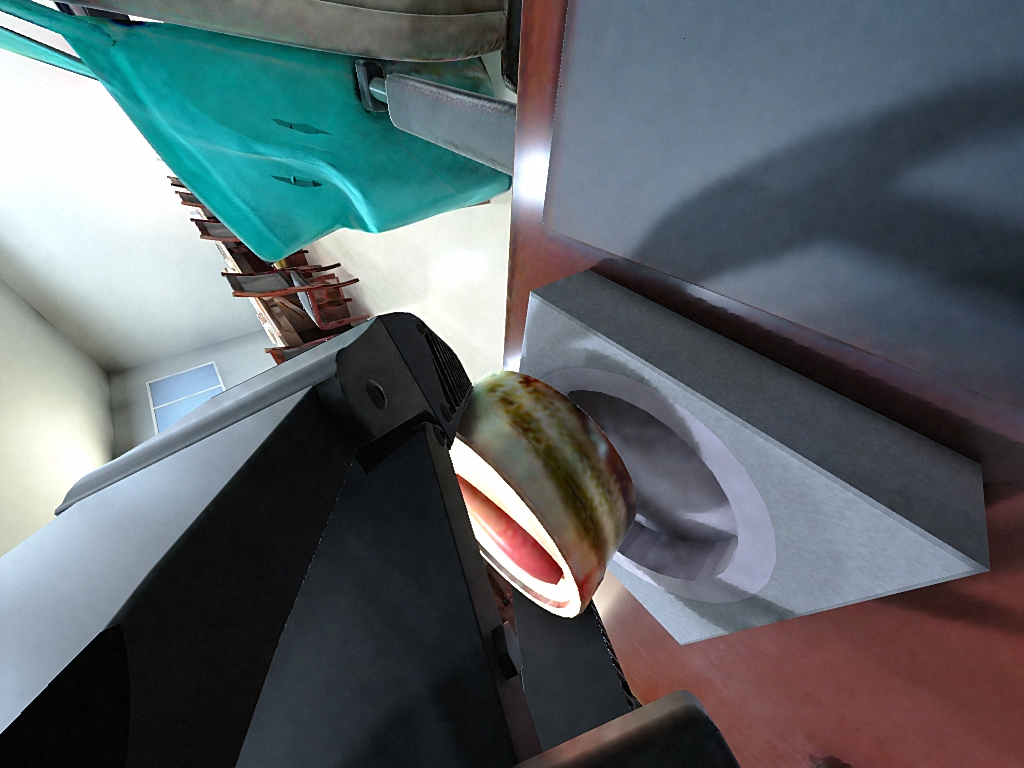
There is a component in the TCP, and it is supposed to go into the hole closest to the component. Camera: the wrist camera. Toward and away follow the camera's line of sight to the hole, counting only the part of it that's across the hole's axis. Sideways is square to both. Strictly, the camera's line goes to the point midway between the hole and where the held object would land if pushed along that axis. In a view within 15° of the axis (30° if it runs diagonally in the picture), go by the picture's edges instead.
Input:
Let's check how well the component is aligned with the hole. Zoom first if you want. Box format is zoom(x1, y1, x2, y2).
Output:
zoom(310, 170, 850, 710)
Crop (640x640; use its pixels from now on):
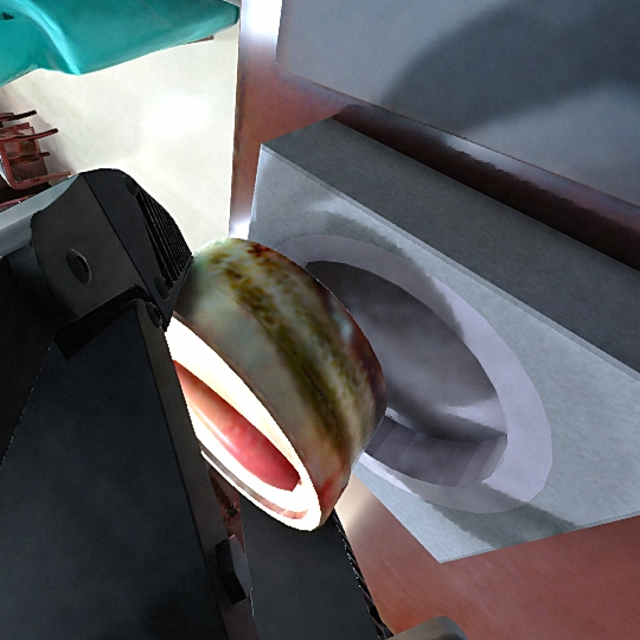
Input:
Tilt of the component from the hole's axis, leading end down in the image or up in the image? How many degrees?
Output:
up, 6°
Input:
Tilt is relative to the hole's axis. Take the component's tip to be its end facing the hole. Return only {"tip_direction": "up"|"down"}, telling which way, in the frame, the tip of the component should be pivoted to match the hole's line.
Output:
{"tip_direction": "down"}
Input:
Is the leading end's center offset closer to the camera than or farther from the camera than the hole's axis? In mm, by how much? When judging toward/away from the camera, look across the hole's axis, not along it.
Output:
farther, 5.3 mm
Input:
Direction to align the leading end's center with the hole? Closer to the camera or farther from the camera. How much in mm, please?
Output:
closer, 5.3 mm
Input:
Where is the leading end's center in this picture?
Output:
(274, 339)
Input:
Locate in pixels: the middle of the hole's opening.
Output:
(359, 373)
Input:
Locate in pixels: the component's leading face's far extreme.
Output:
(246, 375)
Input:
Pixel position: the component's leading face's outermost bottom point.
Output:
(368, 431)
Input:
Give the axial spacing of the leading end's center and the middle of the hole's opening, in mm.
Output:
12.2 mm
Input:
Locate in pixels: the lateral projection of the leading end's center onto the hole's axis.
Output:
(336, 397)
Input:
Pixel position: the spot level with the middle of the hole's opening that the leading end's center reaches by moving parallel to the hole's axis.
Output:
(298, 319)
